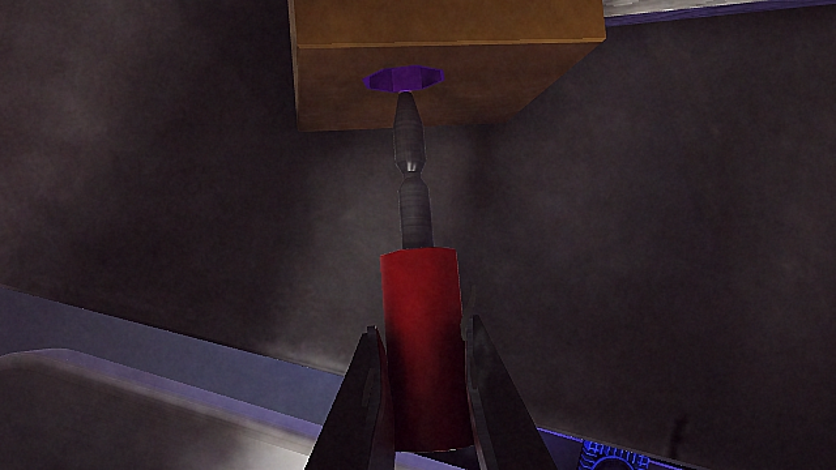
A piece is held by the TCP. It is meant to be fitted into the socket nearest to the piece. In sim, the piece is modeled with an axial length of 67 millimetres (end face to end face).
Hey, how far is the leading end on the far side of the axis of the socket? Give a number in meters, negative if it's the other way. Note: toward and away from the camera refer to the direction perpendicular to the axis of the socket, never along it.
-0.0079
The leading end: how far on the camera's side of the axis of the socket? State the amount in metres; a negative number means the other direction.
0.0079
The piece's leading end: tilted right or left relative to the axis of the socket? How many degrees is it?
0°
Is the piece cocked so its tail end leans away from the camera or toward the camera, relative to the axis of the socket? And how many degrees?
toward, 7°
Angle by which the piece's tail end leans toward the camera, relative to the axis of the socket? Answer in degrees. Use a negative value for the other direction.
7
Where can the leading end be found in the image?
[405, 93]
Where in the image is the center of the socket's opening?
[404, 79]
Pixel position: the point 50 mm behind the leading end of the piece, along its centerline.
[426, 350]
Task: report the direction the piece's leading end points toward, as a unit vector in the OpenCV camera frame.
[-0.08, -0.98, 0.20]
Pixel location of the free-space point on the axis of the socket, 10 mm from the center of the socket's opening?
[408, 126]
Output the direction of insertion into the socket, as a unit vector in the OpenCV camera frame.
[-0.09, -0.99, 0.07]
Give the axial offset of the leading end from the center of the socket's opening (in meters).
0.0053 m
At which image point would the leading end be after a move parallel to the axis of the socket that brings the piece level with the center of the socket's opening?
[402, 67]
